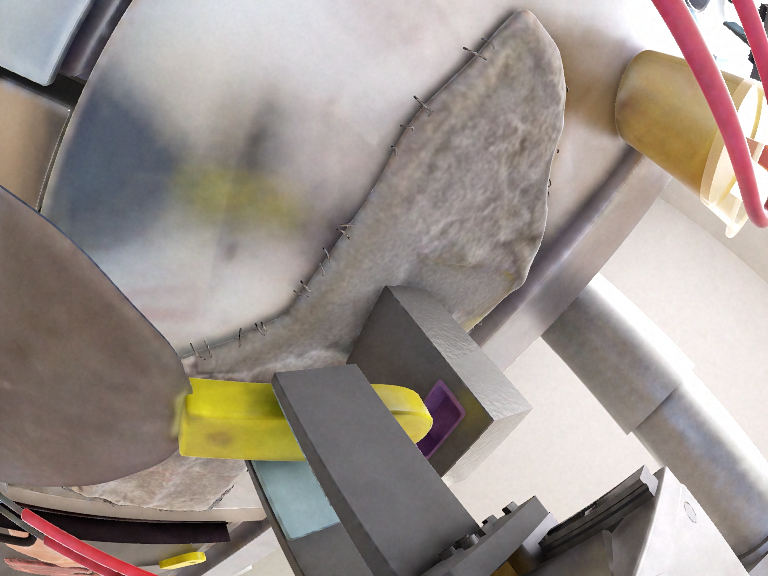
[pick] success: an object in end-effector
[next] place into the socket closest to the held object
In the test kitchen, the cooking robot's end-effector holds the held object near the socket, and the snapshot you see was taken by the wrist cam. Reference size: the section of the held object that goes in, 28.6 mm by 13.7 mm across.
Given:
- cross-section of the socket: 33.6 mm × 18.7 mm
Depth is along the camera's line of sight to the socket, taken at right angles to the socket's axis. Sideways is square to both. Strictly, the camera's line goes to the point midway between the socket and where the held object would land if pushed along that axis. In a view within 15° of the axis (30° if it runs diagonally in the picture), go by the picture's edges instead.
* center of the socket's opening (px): (432, 422)
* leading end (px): (420, 421)
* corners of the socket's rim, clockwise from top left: (439, 383), (462, 414), (425, 458), (406, 428)
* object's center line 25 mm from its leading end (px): (371, 424)
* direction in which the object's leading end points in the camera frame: [0.80, 0.19, 0.57]
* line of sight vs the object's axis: 48°
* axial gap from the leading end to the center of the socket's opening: 13.1 mm
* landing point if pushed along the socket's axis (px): (442, 417)
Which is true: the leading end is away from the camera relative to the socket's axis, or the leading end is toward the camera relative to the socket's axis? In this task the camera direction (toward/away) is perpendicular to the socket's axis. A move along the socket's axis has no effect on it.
toward
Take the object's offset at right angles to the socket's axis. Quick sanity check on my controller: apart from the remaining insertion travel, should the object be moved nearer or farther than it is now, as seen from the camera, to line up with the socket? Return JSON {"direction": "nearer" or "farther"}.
{"direction": "farther"}
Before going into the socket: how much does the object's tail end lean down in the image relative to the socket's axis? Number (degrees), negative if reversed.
-6
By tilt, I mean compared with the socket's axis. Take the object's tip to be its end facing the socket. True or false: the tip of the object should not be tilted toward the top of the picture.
False
